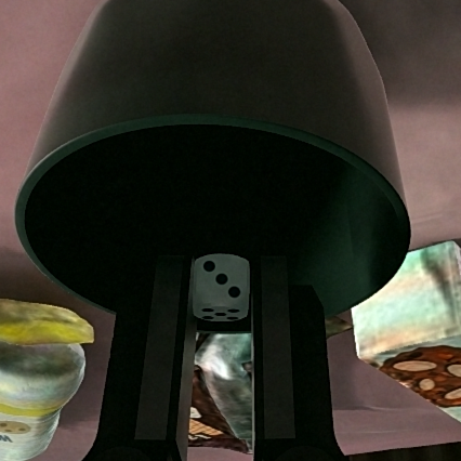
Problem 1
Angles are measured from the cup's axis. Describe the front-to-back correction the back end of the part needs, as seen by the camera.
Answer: Leaning toward the camera

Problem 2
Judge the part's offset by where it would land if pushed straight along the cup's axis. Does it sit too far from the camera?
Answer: Yes.

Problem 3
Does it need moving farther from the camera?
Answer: No.

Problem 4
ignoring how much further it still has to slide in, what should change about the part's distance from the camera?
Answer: make it closer

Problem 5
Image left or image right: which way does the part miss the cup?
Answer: Image right

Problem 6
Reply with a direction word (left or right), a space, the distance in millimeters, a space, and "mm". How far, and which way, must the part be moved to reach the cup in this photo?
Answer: left 1 mm

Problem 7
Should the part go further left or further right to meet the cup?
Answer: left
